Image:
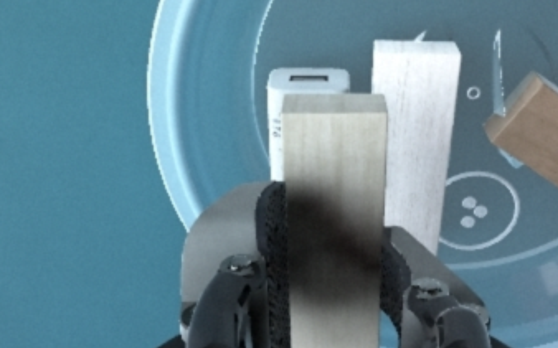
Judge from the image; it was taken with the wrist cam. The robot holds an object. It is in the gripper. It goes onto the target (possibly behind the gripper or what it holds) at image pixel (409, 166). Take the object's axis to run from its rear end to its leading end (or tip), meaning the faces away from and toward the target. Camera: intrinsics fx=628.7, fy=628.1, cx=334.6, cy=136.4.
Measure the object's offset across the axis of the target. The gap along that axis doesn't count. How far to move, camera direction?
5 mm away from the camera.

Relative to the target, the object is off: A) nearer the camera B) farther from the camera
A

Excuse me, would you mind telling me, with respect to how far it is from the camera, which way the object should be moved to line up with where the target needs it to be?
Farther from the camera

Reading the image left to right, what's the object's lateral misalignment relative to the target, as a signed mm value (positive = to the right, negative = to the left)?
-29 mm
